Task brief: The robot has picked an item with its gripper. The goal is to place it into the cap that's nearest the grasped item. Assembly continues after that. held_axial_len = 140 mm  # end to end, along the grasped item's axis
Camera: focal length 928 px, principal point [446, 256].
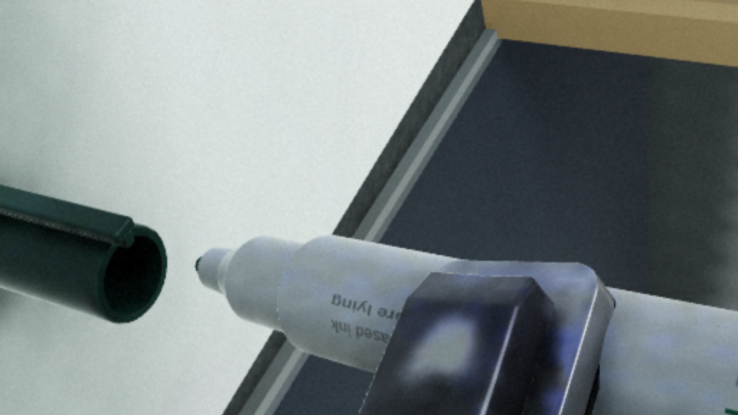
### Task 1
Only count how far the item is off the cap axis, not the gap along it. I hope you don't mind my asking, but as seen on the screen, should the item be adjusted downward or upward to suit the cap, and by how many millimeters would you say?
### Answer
Downward, 4.6 mm

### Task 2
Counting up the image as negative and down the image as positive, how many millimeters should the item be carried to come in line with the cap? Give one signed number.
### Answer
+4.6 mm

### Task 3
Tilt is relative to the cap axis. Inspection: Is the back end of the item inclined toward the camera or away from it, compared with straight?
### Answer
The back end is inclined 16° toward the camera.

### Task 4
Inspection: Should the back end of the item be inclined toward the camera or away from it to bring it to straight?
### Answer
The back end should be inclined 16° away from the camera.

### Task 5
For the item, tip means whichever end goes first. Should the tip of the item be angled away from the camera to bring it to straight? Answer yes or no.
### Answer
no
